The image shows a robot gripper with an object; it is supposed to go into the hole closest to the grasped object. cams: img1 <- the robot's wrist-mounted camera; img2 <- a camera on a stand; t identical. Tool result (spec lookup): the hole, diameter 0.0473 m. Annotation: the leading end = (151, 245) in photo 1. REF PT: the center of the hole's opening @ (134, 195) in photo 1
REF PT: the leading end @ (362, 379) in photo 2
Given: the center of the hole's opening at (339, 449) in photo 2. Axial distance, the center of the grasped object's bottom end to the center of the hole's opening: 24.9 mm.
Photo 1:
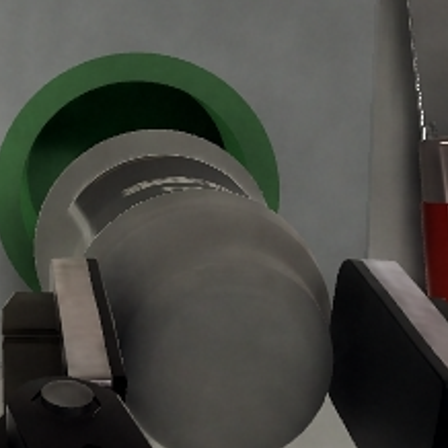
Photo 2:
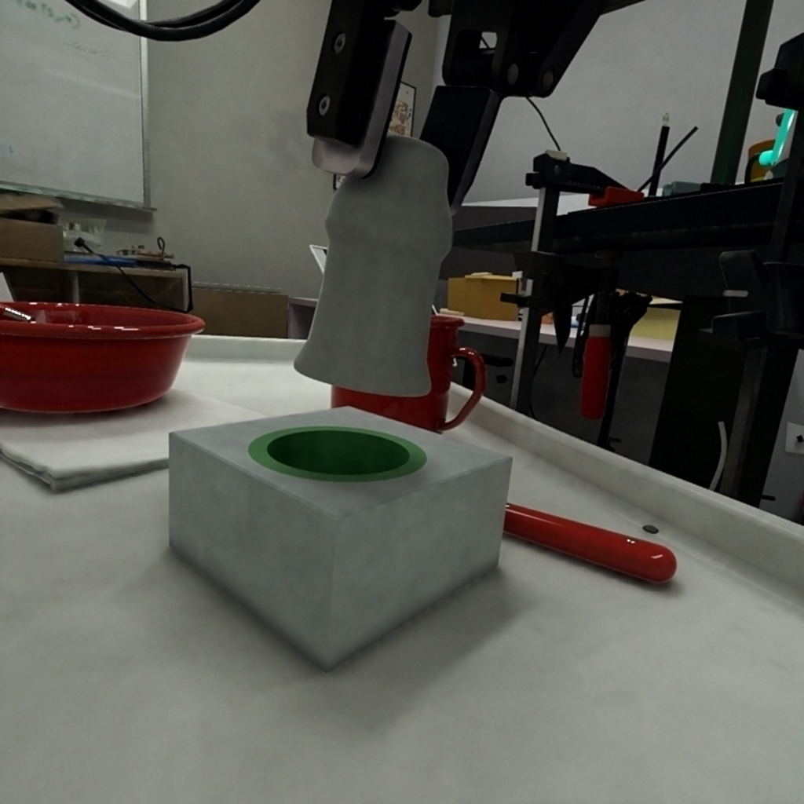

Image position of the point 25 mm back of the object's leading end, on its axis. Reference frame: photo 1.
(173, 280)
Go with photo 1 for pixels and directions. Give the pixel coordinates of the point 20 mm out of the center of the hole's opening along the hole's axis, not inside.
(139, 209)
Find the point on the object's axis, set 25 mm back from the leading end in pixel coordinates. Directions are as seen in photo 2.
(376, 301)
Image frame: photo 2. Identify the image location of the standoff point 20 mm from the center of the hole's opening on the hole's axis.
(343, 391)
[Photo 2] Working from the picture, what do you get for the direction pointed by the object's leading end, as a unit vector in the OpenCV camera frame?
[-0.19, 0.96, 0.19]
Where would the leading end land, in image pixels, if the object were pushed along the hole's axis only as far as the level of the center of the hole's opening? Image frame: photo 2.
(356, 453)
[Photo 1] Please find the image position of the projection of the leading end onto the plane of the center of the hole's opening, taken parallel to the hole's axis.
(144, 224)
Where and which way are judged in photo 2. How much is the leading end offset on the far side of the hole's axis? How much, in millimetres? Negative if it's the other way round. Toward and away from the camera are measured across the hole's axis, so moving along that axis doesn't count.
-2.9
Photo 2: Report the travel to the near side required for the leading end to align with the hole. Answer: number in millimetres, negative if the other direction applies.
-2.9
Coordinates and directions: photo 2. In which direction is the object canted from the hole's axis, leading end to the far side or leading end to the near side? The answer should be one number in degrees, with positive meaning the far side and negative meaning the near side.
-1
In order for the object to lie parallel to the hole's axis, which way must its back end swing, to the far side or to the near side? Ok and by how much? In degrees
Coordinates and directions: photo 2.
near side, 1°
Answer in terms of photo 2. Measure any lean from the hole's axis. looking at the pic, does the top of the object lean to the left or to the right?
right
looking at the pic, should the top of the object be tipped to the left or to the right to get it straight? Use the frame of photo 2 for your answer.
left
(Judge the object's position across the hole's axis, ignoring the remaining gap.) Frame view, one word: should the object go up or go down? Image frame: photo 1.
up
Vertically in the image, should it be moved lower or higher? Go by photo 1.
Higher
